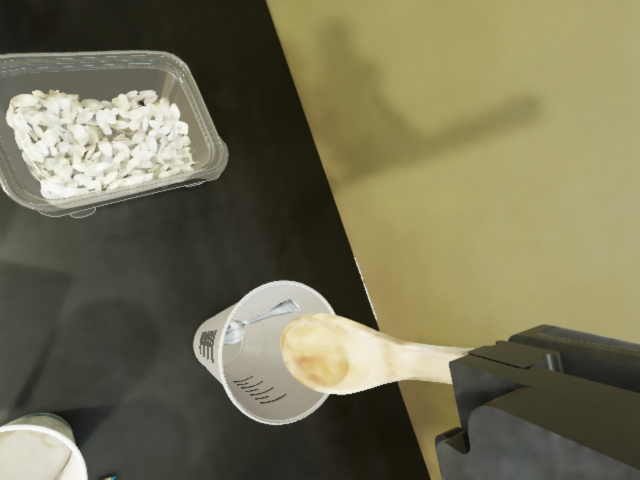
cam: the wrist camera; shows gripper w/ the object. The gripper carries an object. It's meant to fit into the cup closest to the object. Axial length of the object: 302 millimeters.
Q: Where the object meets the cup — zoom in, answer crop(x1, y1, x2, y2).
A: crop(110, 170, 420, 480)
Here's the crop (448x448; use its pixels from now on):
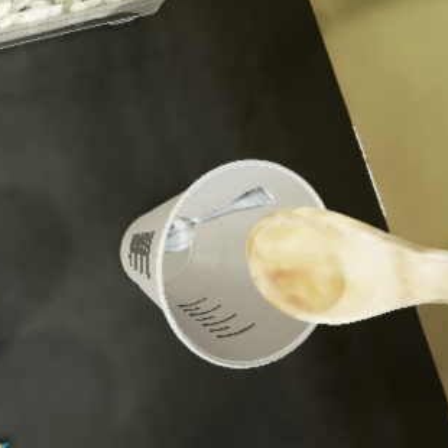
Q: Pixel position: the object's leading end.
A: (252, 260)
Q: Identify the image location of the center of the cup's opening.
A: (256, 258)
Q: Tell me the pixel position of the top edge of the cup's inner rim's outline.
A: (269, 165)
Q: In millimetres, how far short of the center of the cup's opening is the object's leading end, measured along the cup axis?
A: 11.2 mm
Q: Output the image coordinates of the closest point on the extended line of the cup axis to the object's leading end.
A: (266, 259)
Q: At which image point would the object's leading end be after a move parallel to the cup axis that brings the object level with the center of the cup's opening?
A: (242, 259)
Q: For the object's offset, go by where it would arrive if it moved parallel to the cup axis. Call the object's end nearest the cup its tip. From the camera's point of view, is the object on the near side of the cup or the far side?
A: The near side.
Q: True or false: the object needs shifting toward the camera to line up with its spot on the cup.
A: False
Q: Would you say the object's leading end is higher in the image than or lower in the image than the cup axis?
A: lower
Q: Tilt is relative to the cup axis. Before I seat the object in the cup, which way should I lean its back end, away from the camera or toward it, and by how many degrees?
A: Toward the camera, by 8 degrees.
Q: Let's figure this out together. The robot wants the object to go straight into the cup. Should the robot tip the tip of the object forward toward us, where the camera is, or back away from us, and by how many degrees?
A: Back away from us, 8 degrees.
